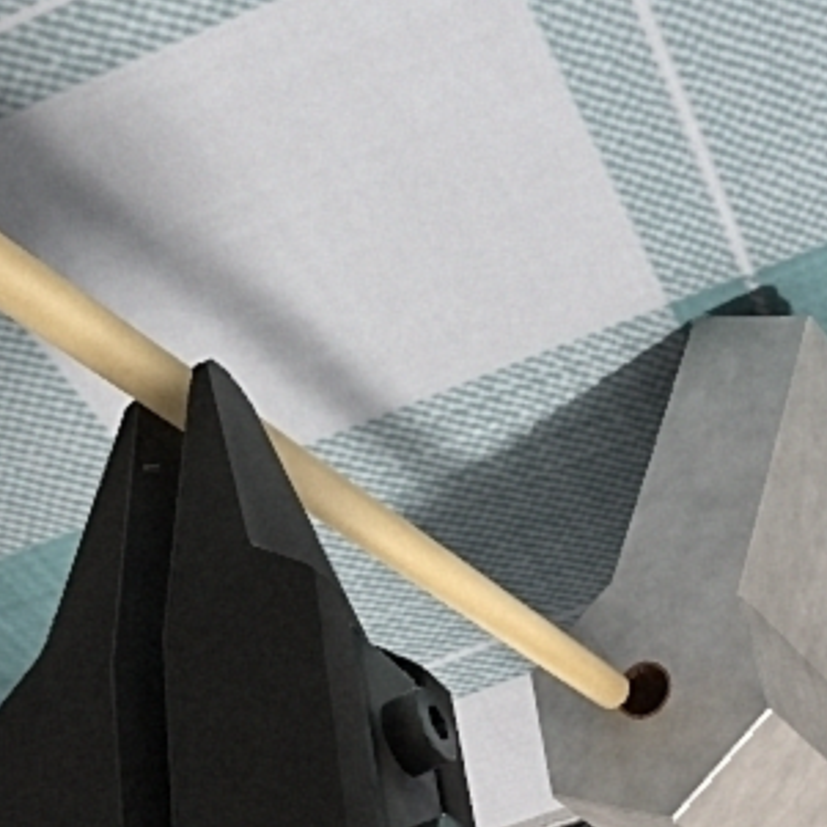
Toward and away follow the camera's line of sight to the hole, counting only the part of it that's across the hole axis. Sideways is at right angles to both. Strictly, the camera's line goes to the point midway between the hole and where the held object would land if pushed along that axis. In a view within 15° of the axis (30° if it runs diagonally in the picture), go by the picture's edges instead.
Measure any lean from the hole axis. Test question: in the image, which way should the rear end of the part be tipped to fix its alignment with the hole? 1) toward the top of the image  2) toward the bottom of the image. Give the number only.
1
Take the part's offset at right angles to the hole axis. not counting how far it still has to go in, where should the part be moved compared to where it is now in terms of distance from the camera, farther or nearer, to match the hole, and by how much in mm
nearer, 3.3 mm
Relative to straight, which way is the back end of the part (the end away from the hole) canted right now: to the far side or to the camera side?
Camera side
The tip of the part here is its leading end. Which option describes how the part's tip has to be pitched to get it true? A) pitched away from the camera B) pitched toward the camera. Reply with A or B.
B
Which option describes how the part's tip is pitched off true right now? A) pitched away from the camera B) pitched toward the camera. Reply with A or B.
A
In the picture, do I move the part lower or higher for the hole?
Move it higher in the picture.
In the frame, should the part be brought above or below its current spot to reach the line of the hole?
Above
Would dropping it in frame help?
No
